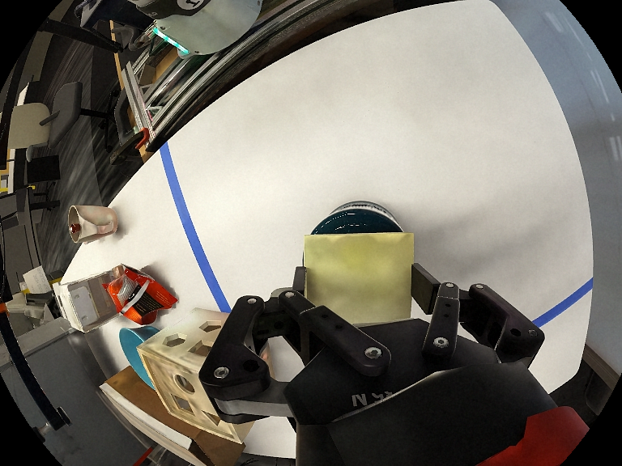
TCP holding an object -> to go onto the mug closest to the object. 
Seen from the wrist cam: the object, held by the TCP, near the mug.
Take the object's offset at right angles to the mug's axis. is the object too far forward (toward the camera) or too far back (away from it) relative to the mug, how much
too far back, 6 mm

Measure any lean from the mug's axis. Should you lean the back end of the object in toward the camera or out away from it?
away

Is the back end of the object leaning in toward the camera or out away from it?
toward

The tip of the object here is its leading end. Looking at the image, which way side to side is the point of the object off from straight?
Left

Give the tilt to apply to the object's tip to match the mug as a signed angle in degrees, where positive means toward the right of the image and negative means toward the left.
+11°

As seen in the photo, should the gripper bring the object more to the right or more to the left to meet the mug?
It should bring it more to the left.

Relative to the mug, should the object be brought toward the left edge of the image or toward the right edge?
It should be brought toward the left edge.
